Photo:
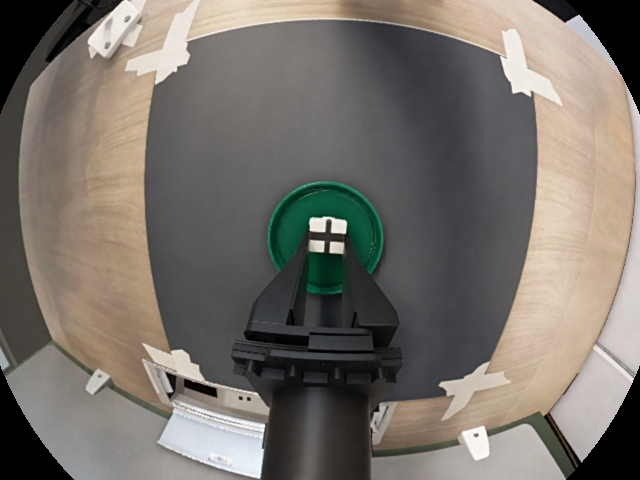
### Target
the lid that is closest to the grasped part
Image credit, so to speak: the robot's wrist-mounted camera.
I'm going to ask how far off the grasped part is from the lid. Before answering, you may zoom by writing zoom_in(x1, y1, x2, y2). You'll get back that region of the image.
zoom_in(210, 110, 460, 360)
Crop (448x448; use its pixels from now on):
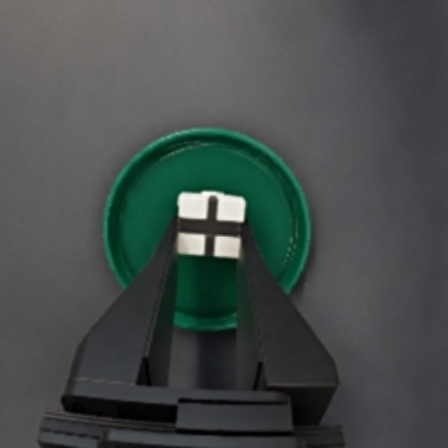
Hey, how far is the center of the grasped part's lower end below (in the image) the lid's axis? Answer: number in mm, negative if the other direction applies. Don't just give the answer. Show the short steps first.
Leading end at (207, 221), lid at (205, 235)
Gap along the axis ≈ 7.5 mm
Pushed straight in, it lands at (208, 217)
Its miss has a component of 17.8 px up in the image
Scale that way ≈ 2.27 px/mm
Offset = 17.8 / 2.27 = 7.8 mm
Answer: -7.8
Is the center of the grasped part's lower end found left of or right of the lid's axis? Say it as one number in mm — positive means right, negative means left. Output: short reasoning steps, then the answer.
Leading end at (207, 221), lid at (205, 235)
Gap along the axis ≈ 7.5 mm
Pushed straight in, it lands at (208, 217)
Its miss has a component of 2.3 px right
Scale that way ≈ 2.32 px/mm
Offset = 2.3 / 2.32 = 1.0 mm
Answer: 1.0
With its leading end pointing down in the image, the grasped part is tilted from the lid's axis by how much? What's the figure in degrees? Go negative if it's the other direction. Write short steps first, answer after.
Leading end at (207, 221)
10 mm back along its center line: (207, 225)
If it were straight, that would be at (206, 225)
The difference has a component of 0.0 px up in the image
At about 2.52 px/mm, that's 0.0 / 2.52 = 0.0 mm
Its rear end leans asin(0.0 / 10) = 0° that way
Answer: 0
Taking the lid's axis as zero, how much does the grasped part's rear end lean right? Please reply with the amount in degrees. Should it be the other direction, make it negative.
2
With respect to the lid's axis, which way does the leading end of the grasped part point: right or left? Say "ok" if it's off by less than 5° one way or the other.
ok
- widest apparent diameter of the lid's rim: 198 px
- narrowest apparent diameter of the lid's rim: 192 px
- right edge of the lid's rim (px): (305, 236)
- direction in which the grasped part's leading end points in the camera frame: [0.04, -0.22, 0.97]
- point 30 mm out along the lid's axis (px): (201, 254)
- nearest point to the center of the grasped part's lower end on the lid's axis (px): (204, 239)
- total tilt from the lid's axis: 2°
